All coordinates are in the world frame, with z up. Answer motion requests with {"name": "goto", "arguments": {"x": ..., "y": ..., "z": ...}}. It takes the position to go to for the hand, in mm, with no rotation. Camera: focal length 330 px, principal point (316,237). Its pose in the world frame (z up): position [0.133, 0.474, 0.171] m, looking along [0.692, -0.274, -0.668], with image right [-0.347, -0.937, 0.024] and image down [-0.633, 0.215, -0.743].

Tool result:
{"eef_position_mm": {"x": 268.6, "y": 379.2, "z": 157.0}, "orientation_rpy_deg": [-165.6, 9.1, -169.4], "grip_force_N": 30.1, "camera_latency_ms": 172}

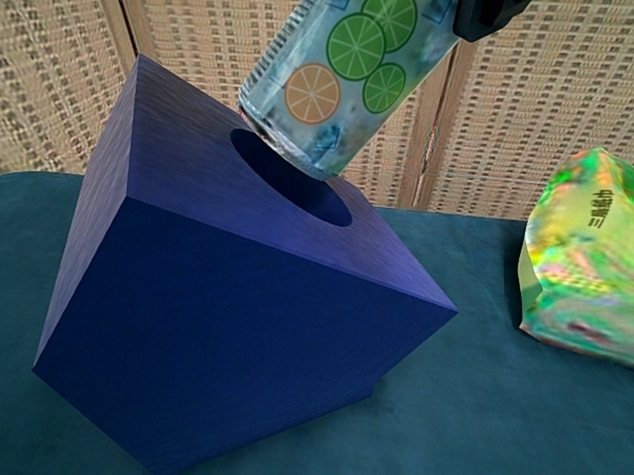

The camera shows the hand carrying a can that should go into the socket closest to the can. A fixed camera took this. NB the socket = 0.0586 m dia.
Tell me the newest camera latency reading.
172 ms
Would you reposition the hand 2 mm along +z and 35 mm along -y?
{"name": "goto", "arguments": {"x": 268.6, "y": 344.2, "z": 159.0}}
